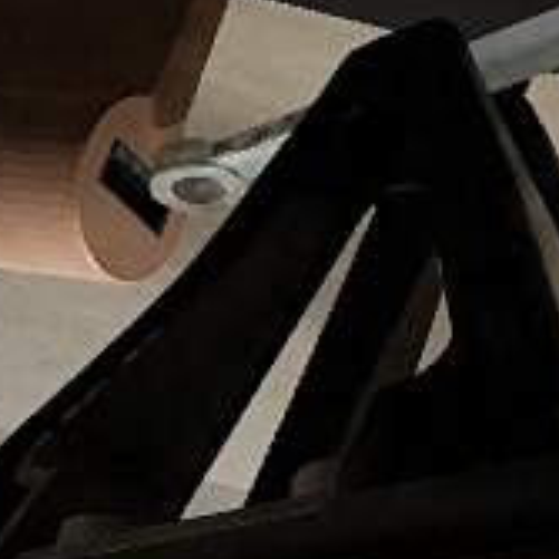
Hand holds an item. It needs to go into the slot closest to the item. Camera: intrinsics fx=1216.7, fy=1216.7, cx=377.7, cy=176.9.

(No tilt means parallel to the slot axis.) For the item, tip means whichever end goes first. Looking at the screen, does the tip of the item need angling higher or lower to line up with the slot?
Higher
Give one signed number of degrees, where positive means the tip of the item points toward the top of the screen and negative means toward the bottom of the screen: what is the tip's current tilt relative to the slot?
-20
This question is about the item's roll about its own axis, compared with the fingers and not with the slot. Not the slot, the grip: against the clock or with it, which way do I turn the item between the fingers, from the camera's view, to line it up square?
with
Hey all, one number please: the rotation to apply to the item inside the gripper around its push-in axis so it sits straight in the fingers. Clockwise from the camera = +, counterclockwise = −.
14°
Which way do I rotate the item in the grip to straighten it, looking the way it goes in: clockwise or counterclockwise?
clockwise
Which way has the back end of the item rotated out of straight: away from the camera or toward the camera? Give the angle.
Toward the camera, 6°
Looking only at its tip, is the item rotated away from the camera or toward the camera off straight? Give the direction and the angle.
Away from the camera, 6°
